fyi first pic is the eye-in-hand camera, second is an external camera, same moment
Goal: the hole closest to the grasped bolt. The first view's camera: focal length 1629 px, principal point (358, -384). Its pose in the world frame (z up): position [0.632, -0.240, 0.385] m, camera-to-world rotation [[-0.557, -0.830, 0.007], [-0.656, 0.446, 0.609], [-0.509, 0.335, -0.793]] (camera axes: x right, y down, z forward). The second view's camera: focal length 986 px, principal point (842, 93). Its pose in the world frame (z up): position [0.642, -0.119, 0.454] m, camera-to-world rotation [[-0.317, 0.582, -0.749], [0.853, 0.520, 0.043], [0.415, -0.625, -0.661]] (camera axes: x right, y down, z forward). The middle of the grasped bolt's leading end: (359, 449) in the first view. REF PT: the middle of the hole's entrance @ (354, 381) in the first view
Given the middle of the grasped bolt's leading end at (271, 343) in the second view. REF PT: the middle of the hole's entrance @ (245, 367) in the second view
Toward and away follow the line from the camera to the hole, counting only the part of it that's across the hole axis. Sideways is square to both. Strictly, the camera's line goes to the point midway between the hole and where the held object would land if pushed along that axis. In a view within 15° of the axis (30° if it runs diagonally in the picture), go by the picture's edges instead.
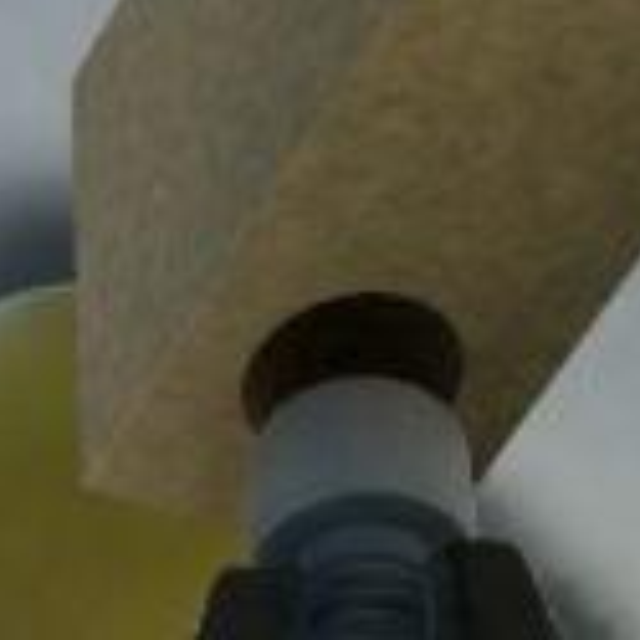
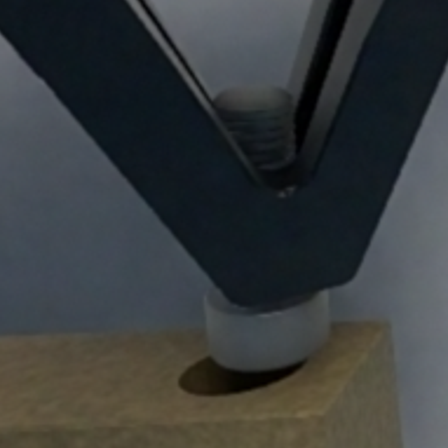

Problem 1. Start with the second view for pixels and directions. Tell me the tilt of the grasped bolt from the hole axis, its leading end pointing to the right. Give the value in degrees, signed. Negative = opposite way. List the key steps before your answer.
Leading end at (271, 343)
30 mm back along its center line: (254, 118)
If it were straight, that would be at (242, 109)
The difference has a component of 10.2 px to the right
At about 10.01 px/mm, that's 10.2 / 10.01 = 1.0 mm
Its back end leans asin(1.0 / 30) = 2° that way, so its leading end points to the left
=> -2
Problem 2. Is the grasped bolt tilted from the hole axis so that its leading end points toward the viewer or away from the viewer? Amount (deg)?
Away, 8°
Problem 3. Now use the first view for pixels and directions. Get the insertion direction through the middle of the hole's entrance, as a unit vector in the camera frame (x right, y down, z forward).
[-0.18, -0.37, 0.91]
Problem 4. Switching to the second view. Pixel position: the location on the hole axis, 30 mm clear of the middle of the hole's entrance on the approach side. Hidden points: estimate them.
(214, 131)
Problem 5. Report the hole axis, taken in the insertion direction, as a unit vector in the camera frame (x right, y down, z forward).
[-0.01, 0.98, 0.21]
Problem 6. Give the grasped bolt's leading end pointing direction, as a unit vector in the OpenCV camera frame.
[-0.11, 0.94, 0.31]
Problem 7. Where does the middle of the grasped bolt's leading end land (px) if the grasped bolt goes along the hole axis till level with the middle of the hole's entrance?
(273, 360)
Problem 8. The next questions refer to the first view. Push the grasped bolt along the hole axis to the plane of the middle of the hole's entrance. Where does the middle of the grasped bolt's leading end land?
(352, 418)
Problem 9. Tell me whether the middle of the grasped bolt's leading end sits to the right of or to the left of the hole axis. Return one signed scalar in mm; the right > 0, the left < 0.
-0.6
